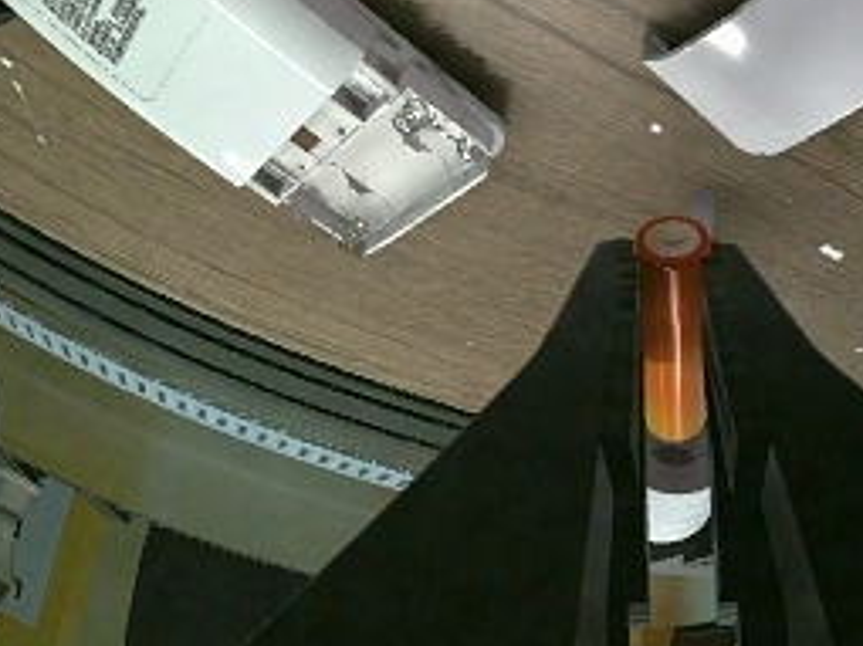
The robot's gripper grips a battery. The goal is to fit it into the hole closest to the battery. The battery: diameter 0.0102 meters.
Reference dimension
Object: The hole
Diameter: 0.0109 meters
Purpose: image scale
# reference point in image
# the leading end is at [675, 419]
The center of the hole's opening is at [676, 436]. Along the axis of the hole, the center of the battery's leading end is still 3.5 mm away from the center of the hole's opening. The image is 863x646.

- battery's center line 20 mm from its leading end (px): [674, 349]
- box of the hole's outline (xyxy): [645, 409, 706, 464]
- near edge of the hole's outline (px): [670, 463]
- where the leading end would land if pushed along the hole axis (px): [673, 426]
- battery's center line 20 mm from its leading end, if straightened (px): [685, 369]
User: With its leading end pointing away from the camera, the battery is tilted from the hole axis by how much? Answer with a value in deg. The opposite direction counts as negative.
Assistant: -10
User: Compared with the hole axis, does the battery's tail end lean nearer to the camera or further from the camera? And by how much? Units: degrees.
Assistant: 10 degrees further
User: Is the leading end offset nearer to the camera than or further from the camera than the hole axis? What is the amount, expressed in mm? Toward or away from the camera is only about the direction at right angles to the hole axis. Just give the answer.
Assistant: 2 mm further
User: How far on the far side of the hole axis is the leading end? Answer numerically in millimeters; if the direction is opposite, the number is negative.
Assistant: +2
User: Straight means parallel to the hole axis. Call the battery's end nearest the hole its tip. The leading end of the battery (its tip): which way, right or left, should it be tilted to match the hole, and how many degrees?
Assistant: Left, 6°
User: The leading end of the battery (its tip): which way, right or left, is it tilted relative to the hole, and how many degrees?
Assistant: Right, 6°
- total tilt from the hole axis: 12 degrees
